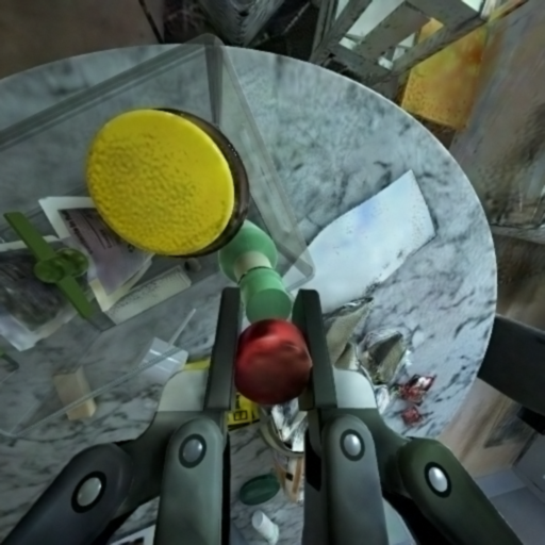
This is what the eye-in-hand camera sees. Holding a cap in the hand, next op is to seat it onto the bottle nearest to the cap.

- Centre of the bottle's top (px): (269, 309)
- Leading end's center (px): (270, 347)
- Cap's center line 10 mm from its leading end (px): (271, 369)
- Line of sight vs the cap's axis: 40 degrees
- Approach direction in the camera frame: [-0.22, -0.34, 0.91]

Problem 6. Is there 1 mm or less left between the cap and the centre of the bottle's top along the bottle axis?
No
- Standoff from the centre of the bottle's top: 24.9 mm
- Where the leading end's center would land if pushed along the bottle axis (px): (258, 311)

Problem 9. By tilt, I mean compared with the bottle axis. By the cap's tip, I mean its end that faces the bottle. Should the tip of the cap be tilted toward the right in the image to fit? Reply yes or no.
no

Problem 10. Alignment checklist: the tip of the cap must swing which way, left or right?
left

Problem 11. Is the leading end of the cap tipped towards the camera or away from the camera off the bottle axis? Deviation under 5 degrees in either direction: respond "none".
none

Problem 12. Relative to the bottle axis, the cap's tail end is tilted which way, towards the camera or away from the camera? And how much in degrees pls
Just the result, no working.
3 degrees towards
